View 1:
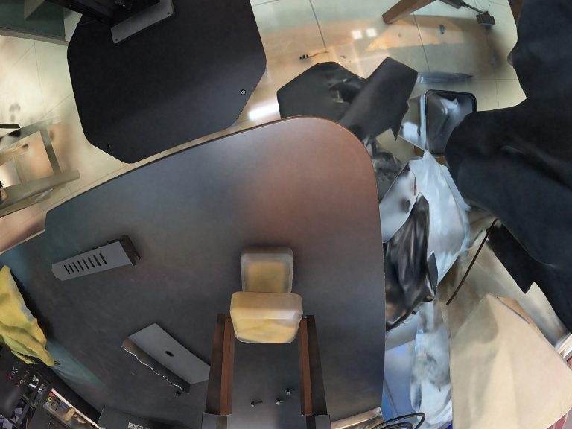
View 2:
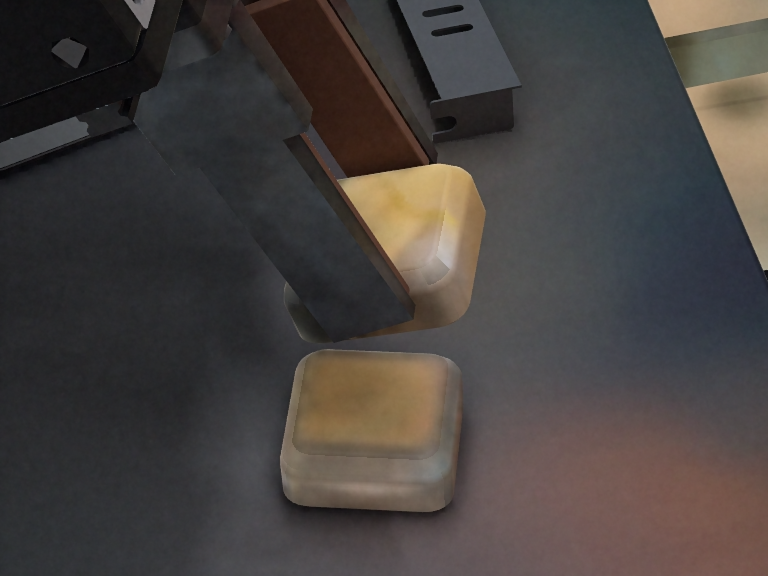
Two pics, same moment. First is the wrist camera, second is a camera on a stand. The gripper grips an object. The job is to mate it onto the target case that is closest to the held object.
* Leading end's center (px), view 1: (266, 309)
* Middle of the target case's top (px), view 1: (266, 278)
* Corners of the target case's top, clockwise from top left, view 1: (242, 258), (291, 259), (289, 296), (244, 296)
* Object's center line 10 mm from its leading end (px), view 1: (265, 326)
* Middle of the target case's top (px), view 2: (370, 402)
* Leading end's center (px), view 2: (394, 274)
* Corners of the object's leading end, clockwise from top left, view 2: (325, 226), (490, 201), (469, 326), (296, 350)
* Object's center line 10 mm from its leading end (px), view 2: (377, 236)
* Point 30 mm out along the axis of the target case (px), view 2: (362, 292)
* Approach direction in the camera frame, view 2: [0.05, 0.72, 0.69]
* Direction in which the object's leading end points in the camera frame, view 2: [0.32, 0.70, 0.63]
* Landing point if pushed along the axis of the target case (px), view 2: (403, 403)
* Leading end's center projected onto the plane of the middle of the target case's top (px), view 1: (266, 270)
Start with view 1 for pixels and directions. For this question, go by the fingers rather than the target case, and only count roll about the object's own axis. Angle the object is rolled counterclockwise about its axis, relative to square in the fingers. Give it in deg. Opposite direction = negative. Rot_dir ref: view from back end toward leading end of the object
-2
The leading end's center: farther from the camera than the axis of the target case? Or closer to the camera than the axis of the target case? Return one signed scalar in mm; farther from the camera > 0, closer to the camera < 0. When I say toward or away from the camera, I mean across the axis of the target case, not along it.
-6.4
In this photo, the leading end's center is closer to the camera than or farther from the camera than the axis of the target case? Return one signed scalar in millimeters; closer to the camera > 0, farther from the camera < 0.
6.4
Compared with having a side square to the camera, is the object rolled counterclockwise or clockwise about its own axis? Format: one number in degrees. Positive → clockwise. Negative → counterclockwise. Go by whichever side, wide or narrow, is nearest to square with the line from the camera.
1
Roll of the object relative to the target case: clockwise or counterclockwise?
Clockwise
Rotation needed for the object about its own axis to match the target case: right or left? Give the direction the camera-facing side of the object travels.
Left
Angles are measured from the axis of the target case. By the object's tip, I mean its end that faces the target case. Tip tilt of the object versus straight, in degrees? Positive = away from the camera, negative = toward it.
-16°
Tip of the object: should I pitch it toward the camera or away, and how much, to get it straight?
Away, 16°
